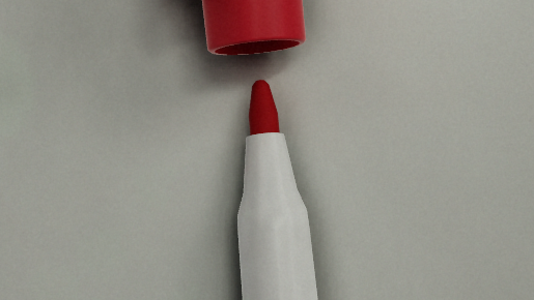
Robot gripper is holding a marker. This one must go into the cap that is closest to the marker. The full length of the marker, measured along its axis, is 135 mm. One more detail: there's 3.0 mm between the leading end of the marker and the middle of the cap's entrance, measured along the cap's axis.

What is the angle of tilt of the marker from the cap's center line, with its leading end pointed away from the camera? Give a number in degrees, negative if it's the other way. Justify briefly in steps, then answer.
Leading end at (259, 79)
20 mm back along its center line: (276, 254)
If it were straight, that would be at (277, 253)
The difference has a component of 2.0 px toward the camera
At about 0.82 px/mm, that's 2.0 / 0.82 = 2.4 mm
Its back end leans asin(2.4 / 20) = 7° that way, so its leading end points away from the camera
Answer: 7
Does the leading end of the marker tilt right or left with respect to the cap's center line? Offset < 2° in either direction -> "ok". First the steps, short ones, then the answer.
Leading end at (259, 79)
20 mm back along its center line: (276, 254)
If it were straight, that would be at (277, 253)
The difference has a component of 1.7 px left
At about 8.9 px/mm, that's 1.7 / 8.9 = 0.2 mm
Its back end leans asin(0.2 / 20) = 1° that way, so its leading end points right
Answer: ok
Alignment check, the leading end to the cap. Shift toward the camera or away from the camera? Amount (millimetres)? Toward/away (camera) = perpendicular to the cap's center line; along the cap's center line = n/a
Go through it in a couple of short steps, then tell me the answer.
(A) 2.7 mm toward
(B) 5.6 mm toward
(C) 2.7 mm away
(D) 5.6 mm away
Leading end at (259, 79), cap at (257, 47)
Gap along the axis ≈ 3.0 mm
Pushed straight in, it lands at (257, 53)
Its miss has a component of 6.4 px away from the camera
Scale that way ≈ 1.14 px/mm
Offset = 6.4 / 1.14 = 5.6 mm
Answer: B
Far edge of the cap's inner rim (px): (257, 52)
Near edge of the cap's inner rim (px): (256, 41)
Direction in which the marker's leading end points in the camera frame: [-0.08, -0.97, 0.22]
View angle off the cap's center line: 82°
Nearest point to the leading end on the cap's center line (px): (259, 74)
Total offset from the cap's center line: 5.6 mm
